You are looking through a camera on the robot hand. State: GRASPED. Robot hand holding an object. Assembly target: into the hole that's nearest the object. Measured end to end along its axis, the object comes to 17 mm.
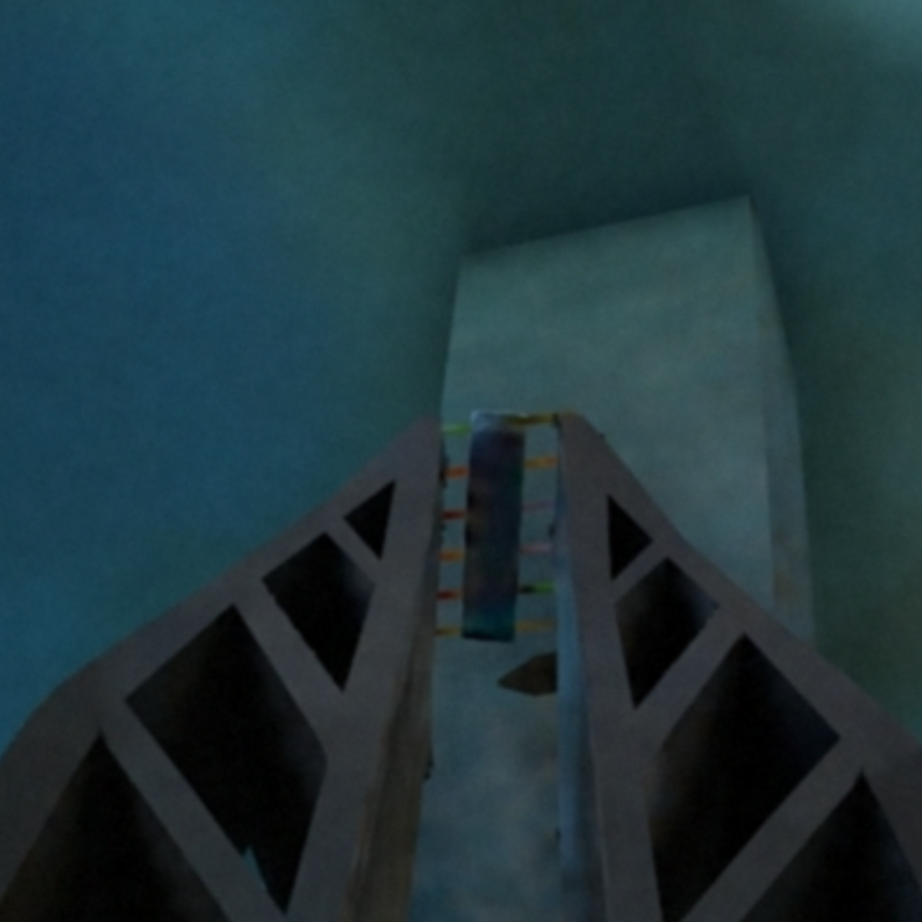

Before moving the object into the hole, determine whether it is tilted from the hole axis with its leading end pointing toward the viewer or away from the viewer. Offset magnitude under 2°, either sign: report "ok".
away

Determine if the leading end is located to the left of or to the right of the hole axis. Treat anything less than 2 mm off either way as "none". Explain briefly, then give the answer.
Leading end at (496, 640), hole at (573, 668)
Gap along the axis ≈ 3.0 mm
Pushed straight in, it lands at (509, 675)
Its miss has a component of 63.2 px to the left
Scale that way ≈ 15.71 px/mm
Offset = 63.2 / 15.71 = 4.0 mm
So: left

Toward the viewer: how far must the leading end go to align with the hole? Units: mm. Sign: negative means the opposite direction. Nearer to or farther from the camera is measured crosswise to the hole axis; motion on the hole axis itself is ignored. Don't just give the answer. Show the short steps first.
Leading end at (496, 640), hole at (573, 668)
Gap along the axis ≈ 3.0 mm
Pushed straight in, it lands at (509, 675)
Its miss has a component of 13.6 px away from the viewer
Scale that way ≈ 9.56 px/mm
Offset = 13.6 / 9.56 = 1.4 mm
So: 1.4

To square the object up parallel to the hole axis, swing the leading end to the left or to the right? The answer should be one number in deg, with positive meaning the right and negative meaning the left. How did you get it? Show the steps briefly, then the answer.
Leading end at (496, 640)
10 mm back along its center line: (505, 511)
If it were straight, that would be at (454, 514)
The difference has a component of 49.5 px to the right
At about 16.49 px/mm, that's 49.5 / 16.49 = 3.0 mm
Its tail end leans asin(3.0 / 10) = 17° that way, so its leading end points to the left
So: 17

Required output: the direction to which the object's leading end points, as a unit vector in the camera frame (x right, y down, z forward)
[-0.04, 0.78, 0.62]

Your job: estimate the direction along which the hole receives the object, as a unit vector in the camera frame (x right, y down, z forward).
[0.27, 0.77, 0.59]

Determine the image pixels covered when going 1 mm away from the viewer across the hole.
9.6

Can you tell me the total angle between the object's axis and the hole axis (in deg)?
18°
